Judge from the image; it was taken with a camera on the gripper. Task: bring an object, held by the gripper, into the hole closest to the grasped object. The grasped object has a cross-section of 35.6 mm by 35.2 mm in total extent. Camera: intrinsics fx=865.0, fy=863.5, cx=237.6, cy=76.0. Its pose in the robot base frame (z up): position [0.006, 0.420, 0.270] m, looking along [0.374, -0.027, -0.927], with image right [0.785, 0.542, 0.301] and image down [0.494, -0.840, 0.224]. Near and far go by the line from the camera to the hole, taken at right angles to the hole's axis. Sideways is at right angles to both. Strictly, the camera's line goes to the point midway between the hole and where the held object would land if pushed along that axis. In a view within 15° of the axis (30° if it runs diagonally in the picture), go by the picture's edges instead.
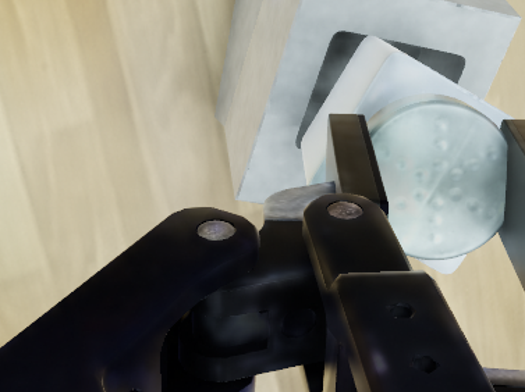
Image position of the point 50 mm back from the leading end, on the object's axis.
(422, 164)
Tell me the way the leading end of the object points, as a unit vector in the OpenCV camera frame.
[0.04, -0.11, 0.99]
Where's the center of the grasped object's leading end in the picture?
(390, 123)
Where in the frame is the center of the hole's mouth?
(379, 103)
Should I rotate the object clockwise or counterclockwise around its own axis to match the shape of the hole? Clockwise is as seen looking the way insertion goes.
Counterclockwise
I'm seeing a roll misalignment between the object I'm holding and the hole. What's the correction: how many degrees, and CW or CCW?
16° CCW
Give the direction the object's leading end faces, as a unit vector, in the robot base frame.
[0.35, 0.09, -0.93]
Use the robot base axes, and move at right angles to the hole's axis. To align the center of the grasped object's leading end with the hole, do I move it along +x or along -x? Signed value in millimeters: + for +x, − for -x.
0
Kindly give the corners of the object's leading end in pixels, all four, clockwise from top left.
(367, 31), (485, 101), (412, 214), (296, 145)
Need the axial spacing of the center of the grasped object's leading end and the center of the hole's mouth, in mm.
10 mm
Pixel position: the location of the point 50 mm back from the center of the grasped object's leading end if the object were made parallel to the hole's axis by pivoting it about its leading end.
(447, 249)
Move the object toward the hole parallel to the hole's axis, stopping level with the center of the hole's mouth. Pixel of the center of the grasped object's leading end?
(380, 103)
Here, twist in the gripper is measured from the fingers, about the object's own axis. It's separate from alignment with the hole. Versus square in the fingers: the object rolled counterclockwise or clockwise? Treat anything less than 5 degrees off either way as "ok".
Clockwise
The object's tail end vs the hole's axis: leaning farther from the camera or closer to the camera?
Closer
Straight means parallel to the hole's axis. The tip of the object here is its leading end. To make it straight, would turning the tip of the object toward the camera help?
Yes
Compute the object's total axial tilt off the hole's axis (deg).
24 degrees
